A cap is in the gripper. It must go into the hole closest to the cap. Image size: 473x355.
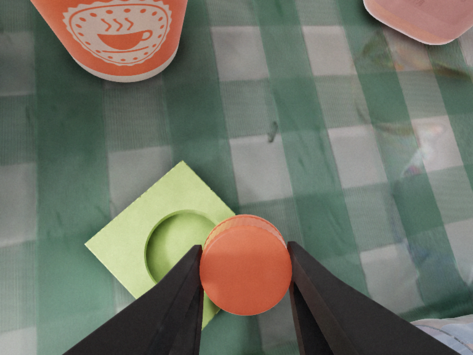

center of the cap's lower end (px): x=245, y=255
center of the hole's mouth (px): x=188, y=251
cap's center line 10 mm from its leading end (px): x=245, y=265
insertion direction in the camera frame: [-0.20, 0.25, 0.95]
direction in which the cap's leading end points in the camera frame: [0.01, -0.08, 1.00]
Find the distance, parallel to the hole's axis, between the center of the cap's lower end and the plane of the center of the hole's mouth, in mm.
Hard to tell when looking along the axis: about 3 to 17 mm. A side view would help.
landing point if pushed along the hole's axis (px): x=240, y=256
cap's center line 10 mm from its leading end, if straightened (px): x=251, y=255
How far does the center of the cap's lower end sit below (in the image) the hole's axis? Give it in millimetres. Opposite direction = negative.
1.7
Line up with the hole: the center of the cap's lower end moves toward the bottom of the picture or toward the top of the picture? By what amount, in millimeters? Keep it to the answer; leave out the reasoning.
1.7 mm up
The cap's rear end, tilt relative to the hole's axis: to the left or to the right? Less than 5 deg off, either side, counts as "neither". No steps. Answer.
left
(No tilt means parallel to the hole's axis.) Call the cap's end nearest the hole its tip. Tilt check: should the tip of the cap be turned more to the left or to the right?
left
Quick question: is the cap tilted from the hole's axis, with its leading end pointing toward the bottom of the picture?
no
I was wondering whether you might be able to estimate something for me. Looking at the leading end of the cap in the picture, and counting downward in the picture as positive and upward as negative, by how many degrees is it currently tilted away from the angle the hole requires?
-19°
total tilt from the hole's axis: 23 deg
